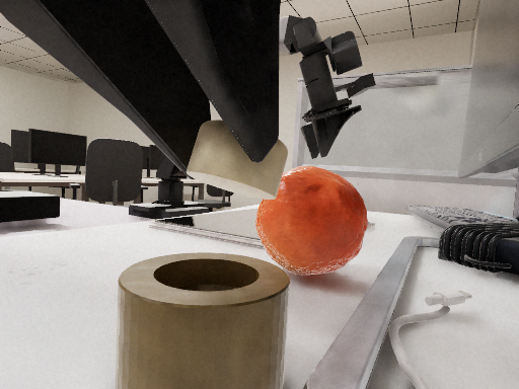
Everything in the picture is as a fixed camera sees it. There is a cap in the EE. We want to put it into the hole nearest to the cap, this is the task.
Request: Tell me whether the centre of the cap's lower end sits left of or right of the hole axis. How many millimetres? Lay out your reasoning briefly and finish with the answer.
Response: Bottom at (231, 186), hole at (207, 272)
Gap along the axis ≈ 29.5 mm
Pushed straight in, it lands at (226, 275)
Its miss has a component of 19.1 px right
Scale that way ≈ 3.02 px/mm
Offset = 19.1 / 3.02 = 6.3 mm
Answer: 6.3 mm right
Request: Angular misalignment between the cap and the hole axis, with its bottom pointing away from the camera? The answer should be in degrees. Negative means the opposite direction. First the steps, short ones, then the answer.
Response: If it were straight, the cap would be seen about 88° from end-on
It's seen about 97° from end-on
Its top leans 97 - 88 = 9° farther from the camera, so its bottom points closer to the camera
Answer: -9
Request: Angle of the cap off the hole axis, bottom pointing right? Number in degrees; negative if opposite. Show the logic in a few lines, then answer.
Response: Bottom at (231, 186)
10 mm back along its center line: (239, 157)
If it were straight, that would be at (232, 155)
The difference has a component of 7.2 px right
At about 3.08 px/mm, that's 7.2 / 3.08 = 2.3 mm
Its top leans asin(2.3 / 10) = 13° that way, so its bottom points left
Answer: -13
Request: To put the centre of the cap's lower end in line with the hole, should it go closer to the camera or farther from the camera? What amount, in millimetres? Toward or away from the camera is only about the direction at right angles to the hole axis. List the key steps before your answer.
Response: Bottom at (231, 186), hole at (207, 272)
Gap along the axis ≈ 29.5 mm
Pushed straight in, it lands at (226, 275)
Its miss has a component of 3.0 px closer to the camera
Scale that way ≈ 0.94 px/mm
Offset = 3.0 / 0.94 = 3.2 mm
Answer: 3.2 mm farther
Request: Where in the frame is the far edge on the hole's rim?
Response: (209, 258)
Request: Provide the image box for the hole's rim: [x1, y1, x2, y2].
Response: [153, 258, 258, 291]
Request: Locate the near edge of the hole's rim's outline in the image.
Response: (205, 291)
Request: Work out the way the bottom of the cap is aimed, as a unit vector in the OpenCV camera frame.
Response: [-0.27, 0.96, -0.12]
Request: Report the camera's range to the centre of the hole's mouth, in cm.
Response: 11.3 cm
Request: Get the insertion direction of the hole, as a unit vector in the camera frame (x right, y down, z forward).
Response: [-0.06, 1.00, 0.06]
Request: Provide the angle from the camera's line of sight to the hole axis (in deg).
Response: 73
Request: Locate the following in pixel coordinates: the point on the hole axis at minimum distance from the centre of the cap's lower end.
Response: (211, 185)
